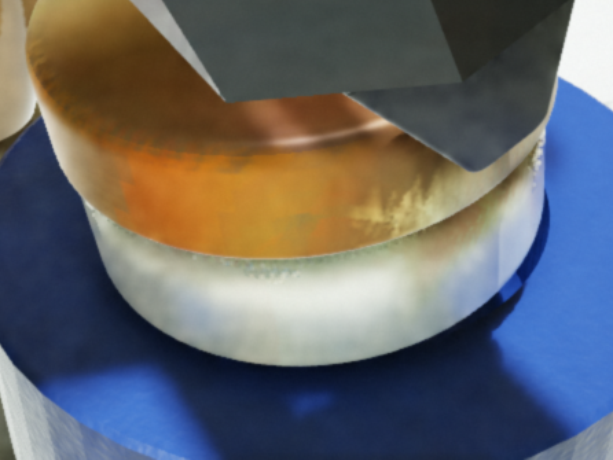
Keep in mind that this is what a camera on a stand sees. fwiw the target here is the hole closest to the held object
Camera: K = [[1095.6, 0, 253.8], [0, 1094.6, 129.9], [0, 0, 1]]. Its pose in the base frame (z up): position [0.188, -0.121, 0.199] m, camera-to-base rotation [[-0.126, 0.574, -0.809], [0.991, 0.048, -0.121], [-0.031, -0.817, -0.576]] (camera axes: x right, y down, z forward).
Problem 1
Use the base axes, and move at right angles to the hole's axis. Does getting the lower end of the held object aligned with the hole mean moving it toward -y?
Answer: no
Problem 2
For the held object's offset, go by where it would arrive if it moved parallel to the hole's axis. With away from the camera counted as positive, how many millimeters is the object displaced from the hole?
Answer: -9.0 mm
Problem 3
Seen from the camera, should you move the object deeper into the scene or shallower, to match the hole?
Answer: Deeper
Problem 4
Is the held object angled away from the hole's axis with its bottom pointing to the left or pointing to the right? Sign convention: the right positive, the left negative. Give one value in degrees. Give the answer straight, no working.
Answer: 6
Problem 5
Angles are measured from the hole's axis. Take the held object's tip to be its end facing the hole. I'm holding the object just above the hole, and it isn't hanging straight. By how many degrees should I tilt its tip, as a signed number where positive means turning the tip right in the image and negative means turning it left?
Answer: -6°
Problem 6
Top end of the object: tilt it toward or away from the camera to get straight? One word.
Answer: away
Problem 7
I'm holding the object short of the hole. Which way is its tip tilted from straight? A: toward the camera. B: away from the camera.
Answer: B
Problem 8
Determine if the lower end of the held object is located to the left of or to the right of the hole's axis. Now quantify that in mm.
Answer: 1.6 mm left
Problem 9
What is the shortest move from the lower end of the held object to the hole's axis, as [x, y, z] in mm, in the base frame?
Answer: [-9.1, 1.0, 0.0]
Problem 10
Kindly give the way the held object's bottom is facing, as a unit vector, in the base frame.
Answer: [-0.07, 0.10, -0.99]
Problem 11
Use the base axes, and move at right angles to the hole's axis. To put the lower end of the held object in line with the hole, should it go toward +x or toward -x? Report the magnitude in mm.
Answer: 9.1 mm -x
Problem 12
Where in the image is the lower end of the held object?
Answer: (315, 195)
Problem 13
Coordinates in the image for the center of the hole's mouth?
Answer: (326, 193)
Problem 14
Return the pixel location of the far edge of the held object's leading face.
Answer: (316, 66)
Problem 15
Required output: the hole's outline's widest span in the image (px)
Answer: 441
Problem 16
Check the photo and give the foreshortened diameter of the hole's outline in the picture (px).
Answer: 277
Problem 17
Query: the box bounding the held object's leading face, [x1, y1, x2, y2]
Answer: [99, 66, 542, 371]
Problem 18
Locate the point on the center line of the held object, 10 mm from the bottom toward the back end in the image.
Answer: (308, 145)
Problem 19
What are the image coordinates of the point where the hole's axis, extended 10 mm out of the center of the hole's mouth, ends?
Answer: (326, 144)
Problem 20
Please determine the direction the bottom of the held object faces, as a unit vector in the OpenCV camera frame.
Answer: [0.14, 0.77, 0.62]
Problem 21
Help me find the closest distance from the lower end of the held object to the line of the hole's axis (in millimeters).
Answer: 9.2
